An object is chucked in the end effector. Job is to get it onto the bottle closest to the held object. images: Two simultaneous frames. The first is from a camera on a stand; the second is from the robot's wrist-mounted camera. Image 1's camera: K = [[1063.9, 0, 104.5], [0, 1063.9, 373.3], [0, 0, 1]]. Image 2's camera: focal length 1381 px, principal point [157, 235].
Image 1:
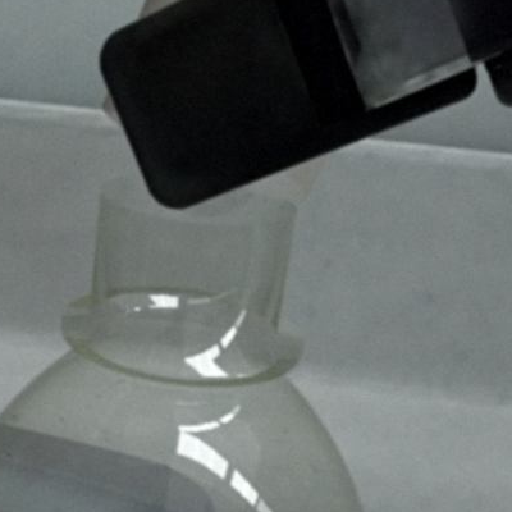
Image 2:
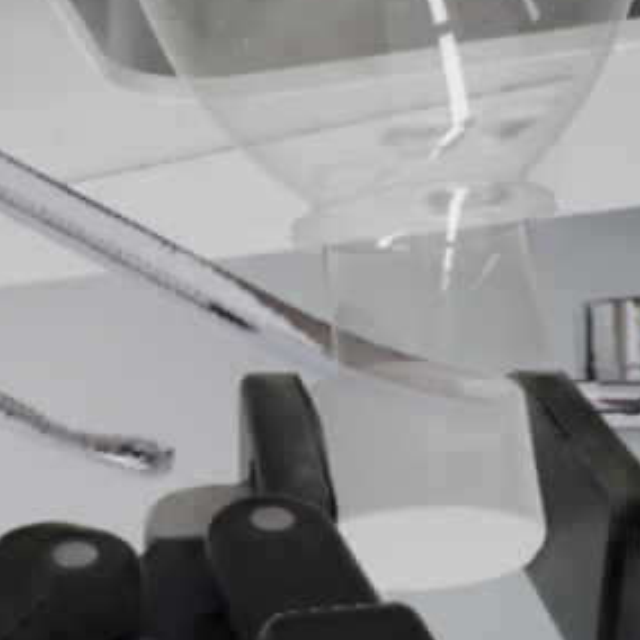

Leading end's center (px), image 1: [205, 149]
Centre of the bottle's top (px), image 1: [182, 323]
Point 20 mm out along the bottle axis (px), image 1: [199, 178]
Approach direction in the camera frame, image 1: [-0.08, 0.91, 0.40]
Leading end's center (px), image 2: [403, 413]
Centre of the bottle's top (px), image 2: [423, 230]
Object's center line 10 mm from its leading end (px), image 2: [411, 491]
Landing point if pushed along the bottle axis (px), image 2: [380, 235]
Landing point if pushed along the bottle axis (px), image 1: [186, 310]
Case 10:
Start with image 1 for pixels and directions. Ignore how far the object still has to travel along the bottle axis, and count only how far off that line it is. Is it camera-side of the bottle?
No.
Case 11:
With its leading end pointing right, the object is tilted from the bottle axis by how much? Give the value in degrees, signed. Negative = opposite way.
-18
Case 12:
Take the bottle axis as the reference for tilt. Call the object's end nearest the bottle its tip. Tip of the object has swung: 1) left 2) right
1
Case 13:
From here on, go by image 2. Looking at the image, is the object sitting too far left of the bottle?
Yes
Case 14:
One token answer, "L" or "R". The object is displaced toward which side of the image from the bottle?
L
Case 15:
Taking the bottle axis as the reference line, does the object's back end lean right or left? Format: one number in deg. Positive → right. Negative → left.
-1
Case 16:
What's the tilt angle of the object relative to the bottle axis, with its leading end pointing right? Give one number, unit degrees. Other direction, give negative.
1
